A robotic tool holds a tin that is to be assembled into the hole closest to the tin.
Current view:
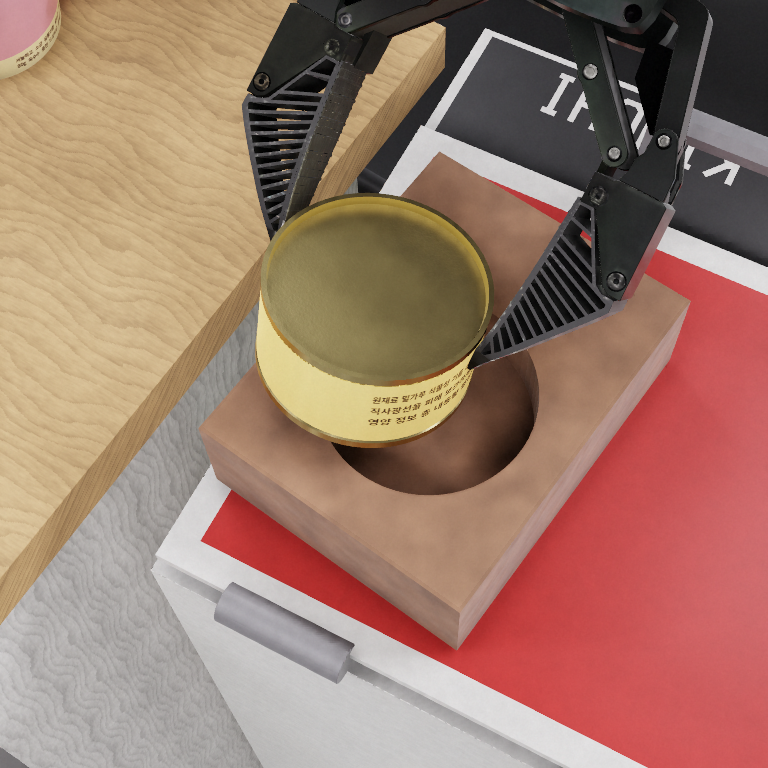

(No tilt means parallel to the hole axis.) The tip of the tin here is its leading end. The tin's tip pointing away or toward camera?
toward
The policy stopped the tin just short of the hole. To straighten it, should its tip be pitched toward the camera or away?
Its tip should be pitched away from the camera.
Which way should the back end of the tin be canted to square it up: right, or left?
It should be canted left.
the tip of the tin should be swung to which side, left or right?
right
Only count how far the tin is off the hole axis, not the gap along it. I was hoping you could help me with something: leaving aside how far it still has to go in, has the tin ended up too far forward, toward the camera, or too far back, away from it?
back
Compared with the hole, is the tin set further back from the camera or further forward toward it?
Further back
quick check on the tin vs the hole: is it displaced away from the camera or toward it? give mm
away from the camera, 11.3 mm
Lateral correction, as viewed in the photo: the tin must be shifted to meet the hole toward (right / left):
Right
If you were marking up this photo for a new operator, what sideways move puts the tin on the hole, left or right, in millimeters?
Right, 21.2 mm
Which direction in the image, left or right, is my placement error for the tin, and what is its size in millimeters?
Left, 21.2 mm
